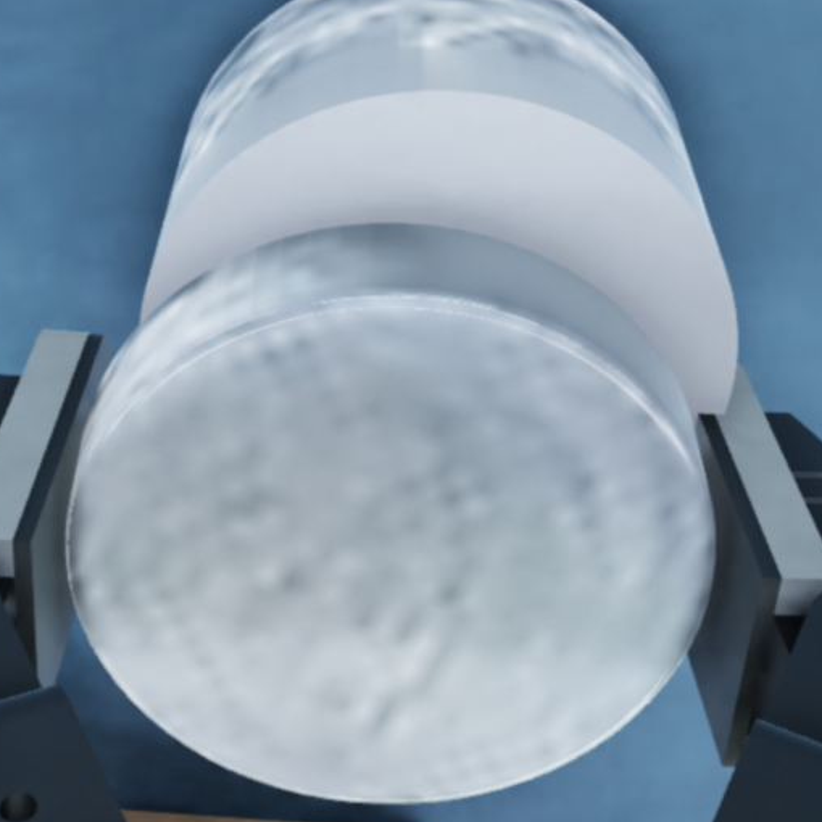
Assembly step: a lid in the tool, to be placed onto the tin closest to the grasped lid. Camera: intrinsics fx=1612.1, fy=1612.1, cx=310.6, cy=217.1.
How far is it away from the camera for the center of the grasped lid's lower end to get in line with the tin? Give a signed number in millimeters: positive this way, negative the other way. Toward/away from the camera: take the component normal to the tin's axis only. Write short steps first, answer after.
Leading end at [386, 494], tin at [434, 363]
Gap along the axis ≈ 3.9 mm
Pushed straight on, it lands at [387, 470]
Its miss has a component of 107.4 px away from the camera
Scale that way ≈ 8.21 px/mm
Offset = 107.4 / 8.21 = 13.1 mm
So: -13.1

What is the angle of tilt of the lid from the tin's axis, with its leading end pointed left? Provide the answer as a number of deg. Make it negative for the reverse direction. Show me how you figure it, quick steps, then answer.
Leading end at [386, 494]
10 mm back along its center line: [388, 559]
If it were straight, that would be at [385, 561]
The difference has a component of 2.6 px right
At about 10.63 px/mm, that's 2.6 / 10.63 = 0.2 mm
Its tail end leans asin(0.2 / 10) = 1° that way, so its leading end points left
So: 1

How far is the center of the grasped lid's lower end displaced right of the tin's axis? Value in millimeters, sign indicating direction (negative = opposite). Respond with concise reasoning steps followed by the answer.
Leading end at [386, 494], tin at [434, 363]
Gap along the axis ≈ 3.9 mm
Pushed straight on, it lands at [387, 470]
Its miss has a component of 47.5 px left
Scale that way ≈ 10.04 px/mm
Offset = 47.5 / 10.04 = 4.7 mm
So: -4.7

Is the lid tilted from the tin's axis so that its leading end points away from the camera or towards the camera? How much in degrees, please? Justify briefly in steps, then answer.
If it were straight, the lid would be seen about 38° from end-on
It's seen about 37° from end-on
Its tail end leans 38 - 37 = 1° towards the camera, so its leading end points away from the camera
So: away, 1 degree

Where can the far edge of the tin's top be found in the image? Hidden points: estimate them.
[433, 593]

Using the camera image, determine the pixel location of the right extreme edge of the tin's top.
[739, 364]

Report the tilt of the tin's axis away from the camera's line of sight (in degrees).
34 degrees

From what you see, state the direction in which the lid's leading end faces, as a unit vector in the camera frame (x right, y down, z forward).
[0.03, -0.46, 0.89]
